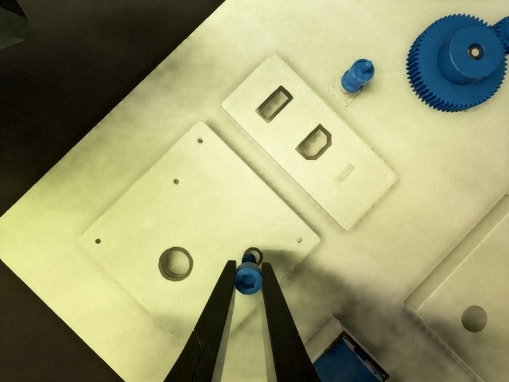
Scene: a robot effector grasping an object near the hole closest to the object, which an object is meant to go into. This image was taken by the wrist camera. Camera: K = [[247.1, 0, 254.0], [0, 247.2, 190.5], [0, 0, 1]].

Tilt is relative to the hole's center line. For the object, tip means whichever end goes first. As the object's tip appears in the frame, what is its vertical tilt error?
Tip tilted up

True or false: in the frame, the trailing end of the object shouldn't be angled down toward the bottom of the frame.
True

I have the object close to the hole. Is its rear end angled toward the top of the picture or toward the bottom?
Bottom

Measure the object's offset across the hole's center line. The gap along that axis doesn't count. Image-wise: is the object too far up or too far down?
Too far up

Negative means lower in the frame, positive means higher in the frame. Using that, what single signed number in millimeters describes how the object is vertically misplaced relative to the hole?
+3 mm

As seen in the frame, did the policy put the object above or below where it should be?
Above

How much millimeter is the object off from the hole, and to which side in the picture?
3 mm to the left

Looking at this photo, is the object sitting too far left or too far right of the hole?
It's sitting too far left.
